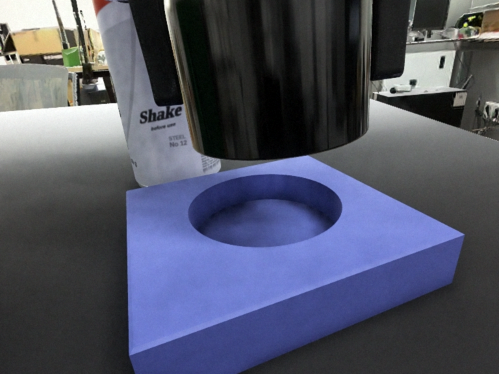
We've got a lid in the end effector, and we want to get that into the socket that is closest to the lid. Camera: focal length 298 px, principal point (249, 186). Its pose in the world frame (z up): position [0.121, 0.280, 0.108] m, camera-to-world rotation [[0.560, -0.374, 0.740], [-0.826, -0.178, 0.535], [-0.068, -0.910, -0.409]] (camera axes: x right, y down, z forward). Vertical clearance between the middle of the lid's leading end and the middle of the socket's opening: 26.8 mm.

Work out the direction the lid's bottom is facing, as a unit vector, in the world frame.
[0.03, -0.05, -1.00]

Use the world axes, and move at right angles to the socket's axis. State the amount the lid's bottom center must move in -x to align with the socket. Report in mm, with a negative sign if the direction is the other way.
-0.8

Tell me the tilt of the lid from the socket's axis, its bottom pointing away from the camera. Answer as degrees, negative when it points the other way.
0

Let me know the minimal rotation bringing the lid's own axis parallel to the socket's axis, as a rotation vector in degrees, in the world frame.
[3, 2, 0]

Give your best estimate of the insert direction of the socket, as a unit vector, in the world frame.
[0.00, 0.00, -1.00]

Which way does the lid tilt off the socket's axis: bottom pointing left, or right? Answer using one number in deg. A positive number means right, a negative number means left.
3

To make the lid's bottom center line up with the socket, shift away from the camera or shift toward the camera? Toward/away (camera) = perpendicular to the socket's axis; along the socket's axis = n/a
Away

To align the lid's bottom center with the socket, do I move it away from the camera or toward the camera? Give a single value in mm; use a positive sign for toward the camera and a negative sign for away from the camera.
-4.3
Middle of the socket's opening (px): (263, 202)
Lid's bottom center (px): (277, 131)
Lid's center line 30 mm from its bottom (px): (267, 22)
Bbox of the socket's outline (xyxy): [188, 174, 341, 247]
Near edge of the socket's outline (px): (263, 247)
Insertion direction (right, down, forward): [0.07, 0.91, 0.41]
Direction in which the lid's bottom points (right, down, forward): [0.13, 0.90, 0.41]
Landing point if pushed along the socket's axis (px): (279, 207)
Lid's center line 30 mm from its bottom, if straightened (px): (273, 21)
